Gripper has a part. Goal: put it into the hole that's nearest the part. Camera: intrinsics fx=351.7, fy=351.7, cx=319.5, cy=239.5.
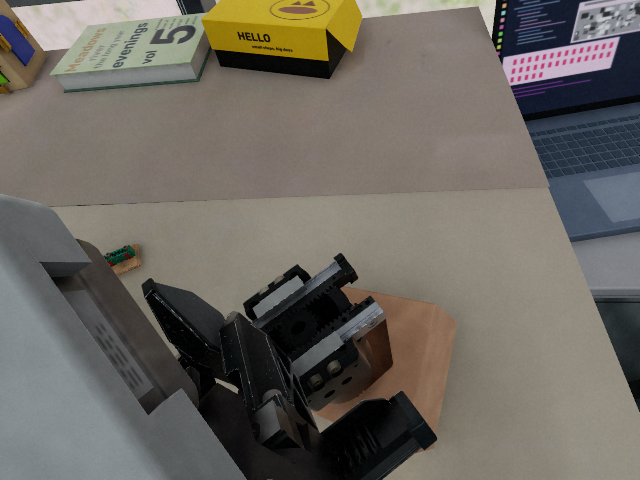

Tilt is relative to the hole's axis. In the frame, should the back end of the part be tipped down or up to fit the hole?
down
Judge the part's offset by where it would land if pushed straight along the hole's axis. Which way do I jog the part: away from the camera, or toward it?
toward
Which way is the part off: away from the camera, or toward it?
away
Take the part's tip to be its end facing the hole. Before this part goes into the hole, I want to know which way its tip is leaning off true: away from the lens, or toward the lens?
Away from the lens
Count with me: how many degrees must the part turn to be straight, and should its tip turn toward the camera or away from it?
10 degrees, toward the camera.
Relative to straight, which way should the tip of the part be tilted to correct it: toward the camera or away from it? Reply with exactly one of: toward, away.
toward
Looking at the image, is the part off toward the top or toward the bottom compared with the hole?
It's off toward the bottom of the image.
